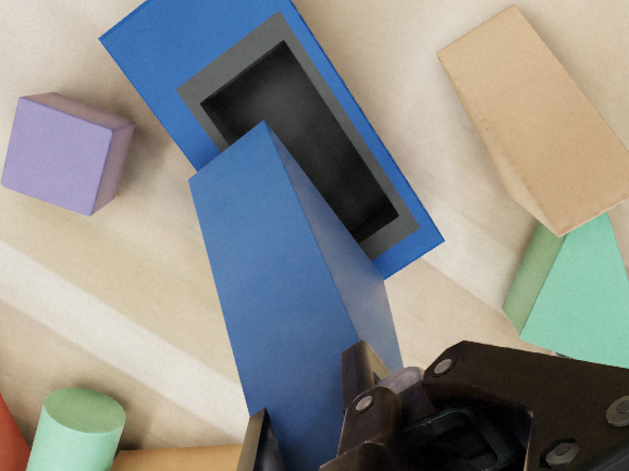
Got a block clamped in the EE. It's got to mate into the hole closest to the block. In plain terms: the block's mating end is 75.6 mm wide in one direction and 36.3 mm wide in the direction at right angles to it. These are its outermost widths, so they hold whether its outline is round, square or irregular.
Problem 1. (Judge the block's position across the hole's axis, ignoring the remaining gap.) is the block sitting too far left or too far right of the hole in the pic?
too far left

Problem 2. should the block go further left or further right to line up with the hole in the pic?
further right

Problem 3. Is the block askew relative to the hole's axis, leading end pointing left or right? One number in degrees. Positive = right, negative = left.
-1

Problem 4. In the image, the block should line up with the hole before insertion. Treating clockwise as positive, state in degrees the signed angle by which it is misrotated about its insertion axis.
-2°

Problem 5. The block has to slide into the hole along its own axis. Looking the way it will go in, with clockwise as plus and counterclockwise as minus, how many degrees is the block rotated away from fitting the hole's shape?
-2°

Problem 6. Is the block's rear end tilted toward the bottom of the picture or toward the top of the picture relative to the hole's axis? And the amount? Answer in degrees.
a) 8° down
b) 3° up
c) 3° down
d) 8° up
c

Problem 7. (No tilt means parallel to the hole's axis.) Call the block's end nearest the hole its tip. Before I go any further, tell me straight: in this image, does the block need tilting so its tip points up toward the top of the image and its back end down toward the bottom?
No

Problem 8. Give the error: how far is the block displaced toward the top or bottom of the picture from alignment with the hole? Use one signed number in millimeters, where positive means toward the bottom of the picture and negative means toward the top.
+24.6 mm

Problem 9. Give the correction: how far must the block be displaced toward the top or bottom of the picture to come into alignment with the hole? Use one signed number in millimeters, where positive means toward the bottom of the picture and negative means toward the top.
-24.6 mm

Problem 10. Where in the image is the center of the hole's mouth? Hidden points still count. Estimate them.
[302, 161]

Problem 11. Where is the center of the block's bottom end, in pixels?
[288, 229]

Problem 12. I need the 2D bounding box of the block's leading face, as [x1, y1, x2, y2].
[187, 119, 383, 327]

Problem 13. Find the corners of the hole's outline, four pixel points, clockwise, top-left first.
[198, 102], [283, 39], [400, 216], [319, 270]

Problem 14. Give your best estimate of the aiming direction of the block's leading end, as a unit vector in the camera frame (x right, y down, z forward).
[-0.04, -0.41, 0.91]

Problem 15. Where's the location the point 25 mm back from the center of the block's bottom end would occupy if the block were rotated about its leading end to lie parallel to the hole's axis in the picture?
[285, 246]

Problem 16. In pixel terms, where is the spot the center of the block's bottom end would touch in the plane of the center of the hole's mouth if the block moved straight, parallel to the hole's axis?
[289, 225]

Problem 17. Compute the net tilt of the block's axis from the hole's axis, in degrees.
3

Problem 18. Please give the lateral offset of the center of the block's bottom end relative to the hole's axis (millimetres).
25.2
